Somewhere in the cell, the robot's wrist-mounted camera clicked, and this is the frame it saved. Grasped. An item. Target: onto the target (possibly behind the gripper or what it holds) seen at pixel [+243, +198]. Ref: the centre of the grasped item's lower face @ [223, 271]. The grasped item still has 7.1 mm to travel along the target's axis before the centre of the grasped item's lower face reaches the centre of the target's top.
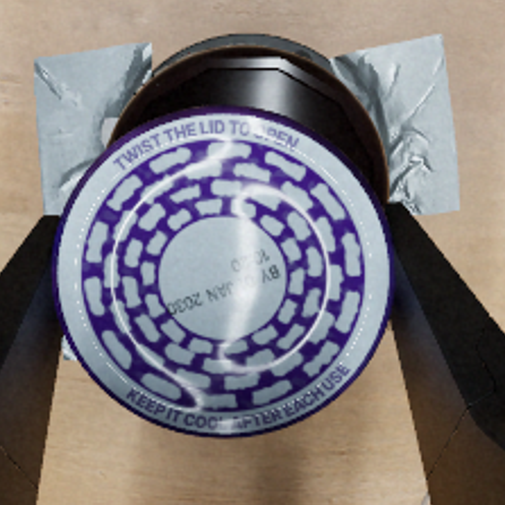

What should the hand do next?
Move the item 3.7 mm right and 14.1 mm up in the image. Then push it straight on.
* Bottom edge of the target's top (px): [242, 336]
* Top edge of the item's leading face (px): [223, 104]
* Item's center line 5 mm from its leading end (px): [222, 276]
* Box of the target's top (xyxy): [102, 57, 384, 334]
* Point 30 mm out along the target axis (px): [241, 214]
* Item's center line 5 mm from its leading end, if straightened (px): [222, 276]
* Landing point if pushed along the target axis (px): [225, 265]
